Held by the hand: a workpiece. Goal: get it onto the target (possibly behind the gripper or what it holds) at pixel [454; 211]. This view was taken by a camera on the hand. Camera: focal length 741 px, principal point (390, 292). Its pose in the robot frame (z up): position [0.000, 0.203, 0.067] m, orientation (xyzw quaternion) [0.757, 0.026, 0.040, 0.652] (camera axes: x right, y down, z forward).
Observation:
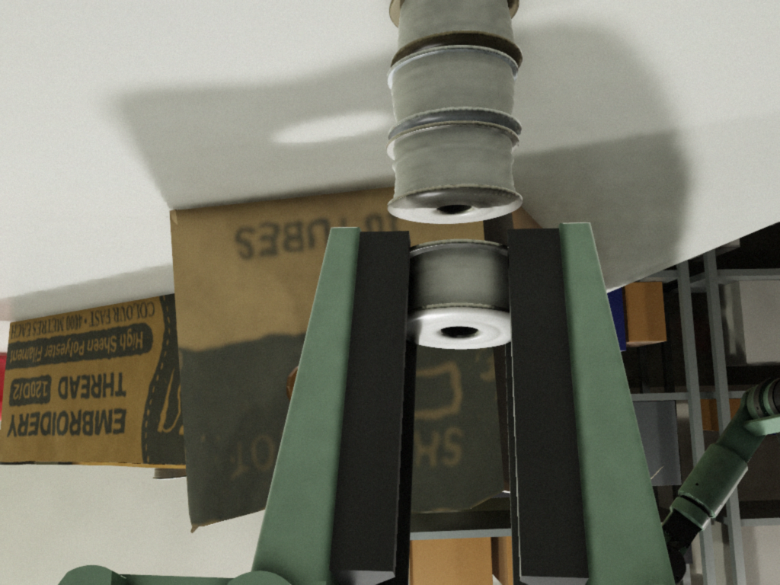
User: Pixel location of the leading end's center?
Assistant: (459, 262)
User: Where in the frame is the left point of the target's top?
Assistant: (387, 214)
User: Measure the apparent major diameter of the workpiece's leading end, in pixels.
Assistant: 137 px
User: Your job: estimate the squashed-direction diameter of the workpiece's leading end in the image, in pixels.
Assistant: 52 px
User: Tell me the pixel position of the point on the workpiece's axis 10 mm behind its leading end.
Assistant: (459, 322)
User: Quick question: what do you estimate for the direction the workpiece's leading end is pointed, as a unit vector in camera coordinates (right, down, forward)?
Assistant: [0.03, -0.94, 0.34]
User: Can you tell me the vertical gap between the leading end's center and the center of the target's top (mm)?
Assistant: 9 mm
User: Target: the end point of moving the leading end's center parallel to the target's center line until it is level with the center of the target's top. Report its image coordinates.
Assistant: (457, 210)
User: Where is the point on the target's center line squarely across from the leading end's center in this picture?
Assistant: (456, 263)
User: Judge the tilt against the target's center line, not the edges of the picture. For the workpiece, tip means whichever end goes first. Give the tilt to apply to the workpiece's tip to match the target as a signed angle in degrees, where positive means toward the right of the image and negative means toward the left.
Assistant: -2°
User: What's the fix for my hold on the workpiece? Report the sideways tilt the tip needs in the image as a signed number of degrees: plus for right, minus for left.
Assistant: -2°
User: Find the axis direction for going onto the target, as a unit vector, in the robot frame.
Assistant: [0.00, 0.00, -1.00]
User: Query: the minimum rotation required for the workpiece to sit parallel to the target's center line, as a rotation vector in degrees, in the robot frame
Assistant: [11, 4, 0]
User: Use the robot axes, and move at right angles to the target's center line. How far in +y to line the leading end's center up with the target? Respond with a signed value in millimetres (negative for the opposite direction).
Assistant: -1
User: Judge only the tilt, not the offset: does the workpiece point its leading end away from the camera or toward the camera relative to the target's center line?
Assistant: away
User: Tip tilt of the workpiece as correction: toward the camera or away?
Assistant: As correction, the tip should be tilted 12° toward the camera.
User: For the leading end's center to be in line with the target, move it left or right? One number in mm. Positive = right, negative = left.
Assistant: 0
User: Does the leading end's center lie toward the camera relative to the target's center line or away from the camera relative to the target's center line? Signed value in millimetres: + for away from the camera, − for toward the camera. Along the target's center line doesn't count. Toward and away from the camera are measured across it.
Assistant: -1
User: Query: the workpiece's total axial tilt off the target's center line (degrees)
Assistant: 12°
